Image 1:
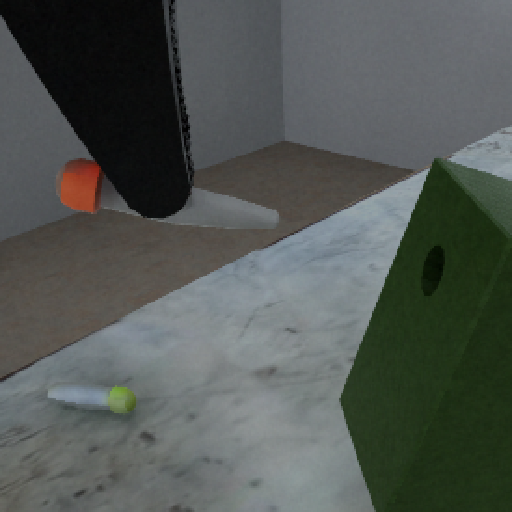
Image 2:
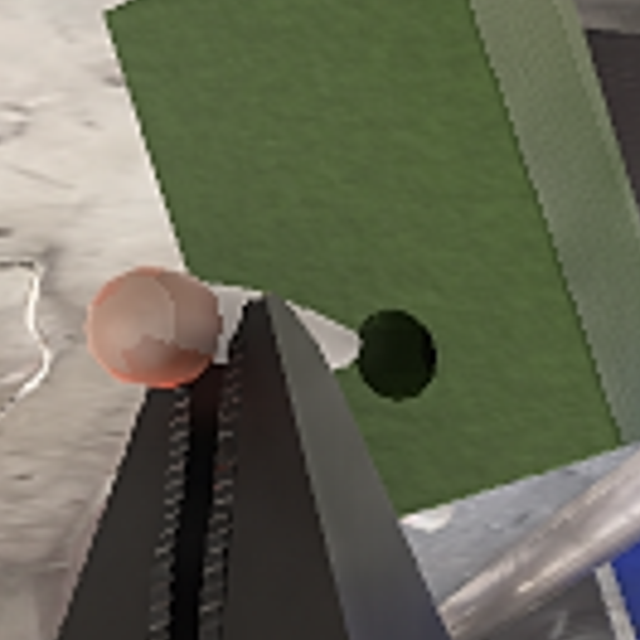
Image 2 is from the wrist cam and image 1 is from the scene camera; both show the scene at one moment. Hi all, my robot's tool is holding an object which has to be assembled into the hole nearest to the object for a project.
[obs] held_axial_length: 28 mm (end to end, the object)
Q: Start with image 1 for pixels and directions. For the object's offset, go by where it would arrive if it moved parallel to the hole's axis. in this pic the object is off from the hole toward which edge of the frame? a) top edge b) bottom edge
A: a

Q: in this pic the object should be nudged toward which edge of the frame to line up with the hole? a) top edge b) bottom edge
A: b

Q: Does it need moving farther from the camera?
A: No.

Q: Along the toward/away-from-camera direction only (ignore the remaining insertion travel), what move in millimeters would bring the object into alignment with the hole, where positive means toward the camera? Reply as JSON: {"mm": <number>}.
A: {"mm": 2.9}

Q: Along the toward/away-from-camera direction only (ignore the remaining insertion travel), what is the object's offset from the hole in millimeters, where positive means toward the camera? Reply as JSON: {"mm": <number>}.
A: {"mm": -2.9}

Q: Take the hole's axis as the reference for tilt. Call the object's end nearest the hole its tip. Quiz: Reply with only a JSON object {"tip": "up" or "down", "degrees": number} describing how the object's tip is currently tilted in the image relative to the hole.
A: {"tip": "up", "degrees": 6.1}
